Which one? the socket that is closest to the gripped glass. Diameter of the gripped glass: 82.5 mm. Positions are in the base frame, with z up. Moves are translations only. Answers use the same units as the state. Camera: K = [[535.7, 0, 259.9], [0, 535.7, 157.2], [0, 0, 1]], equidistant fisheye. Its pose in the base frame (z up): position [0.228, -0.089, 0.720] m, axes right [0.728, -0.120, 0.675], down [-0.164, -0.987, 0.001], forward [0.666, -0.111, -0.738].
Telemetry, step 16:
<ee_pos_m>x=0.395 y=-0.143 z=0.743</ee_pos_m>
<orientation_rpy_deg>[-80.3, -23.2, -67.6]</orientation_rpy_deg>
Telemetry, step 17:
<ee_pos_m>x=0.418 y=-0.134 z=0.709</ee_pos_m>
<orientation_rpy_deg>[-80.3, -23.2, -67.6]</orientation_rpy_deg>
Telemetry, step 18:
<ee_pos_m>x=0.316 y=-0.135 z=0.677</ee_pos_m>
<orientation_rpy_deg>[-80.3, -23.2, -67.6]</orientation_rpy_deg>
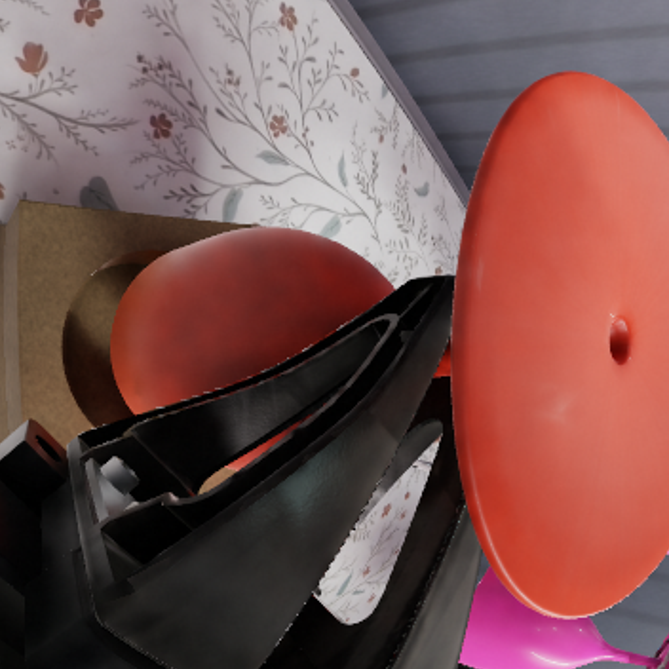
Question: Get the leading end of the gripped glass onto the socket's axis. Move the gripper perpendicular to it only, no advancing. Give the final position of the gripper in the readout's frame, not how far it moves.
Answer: x=0.301 y=-0.130 z=0.675
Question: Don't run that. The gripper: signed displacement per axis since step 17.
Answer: x=-0.102 y=-0.001 z=-0.032
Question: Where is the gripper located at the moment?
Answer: x=0.316 y=-0.135 z=0.677
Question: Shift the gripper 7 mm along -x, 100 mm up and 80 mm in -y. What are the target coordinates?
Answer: x=0.309 y=-0.215 z=0.777
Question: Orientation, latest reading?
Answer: [-80.3, -23.2, -67.6]
